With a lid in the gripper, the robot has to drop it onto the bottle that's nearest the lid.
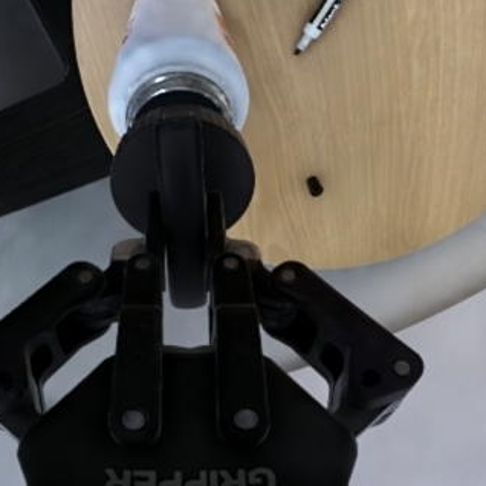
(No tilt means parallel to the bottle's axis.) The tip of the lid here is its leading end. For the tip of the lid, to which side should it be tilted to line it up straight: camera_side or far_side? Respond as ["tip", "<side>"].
["tip", "camera_side"]
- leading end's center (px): (181, 166)
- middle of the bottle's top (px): (179, 133)
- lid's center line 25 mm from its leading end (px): (182, 190)
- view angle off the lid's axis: 26.5°
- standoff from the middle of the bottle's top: 0.031 m
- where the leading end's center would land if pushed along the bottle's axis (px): (180, 134)
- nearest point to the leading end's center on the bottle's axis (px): (180, 164)
